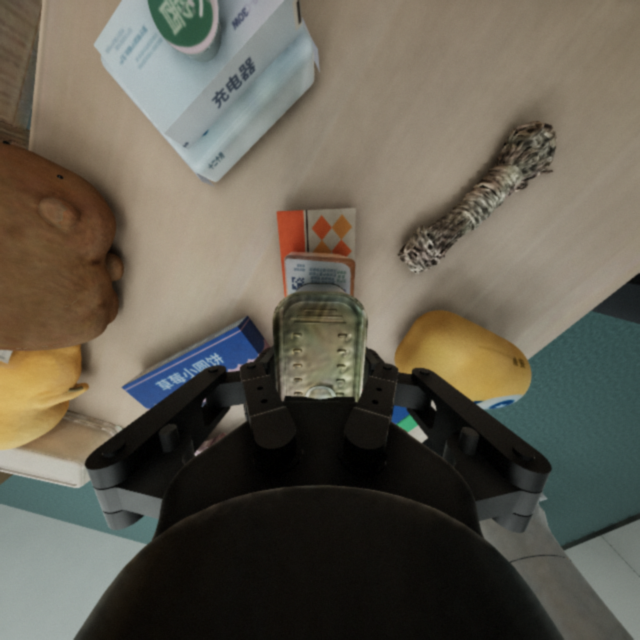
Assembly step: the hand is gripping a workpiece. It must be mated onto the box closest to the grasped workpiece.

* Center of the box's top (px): (319, 310)
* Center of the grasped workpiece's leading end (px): (319, 330)
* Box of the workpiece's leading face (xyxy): [293, 282, 346, 372]
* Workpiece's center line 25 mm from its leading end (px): (319, 339)
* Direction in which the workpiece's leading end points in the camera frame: [0.00, -0.27, 0.96]
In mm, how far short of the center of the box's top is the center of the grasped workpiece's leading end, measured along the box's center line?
Unclear at this size: about 45 to 72 mm. A closer look would settle it.
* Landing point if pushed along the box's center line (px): (320, 309)
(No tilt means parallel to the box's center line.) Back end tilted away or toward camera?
toward
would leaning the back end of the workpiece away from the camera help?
yes
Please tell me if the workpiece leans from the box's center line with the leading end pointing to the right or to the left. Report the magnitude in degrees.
0 deg
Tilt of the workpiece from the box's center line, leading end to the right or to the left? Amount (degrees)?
0 deg
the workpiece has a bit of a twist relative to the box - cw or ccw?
cw
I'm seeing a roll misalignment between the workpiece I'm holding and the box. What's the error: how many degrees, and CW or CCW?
3° CW
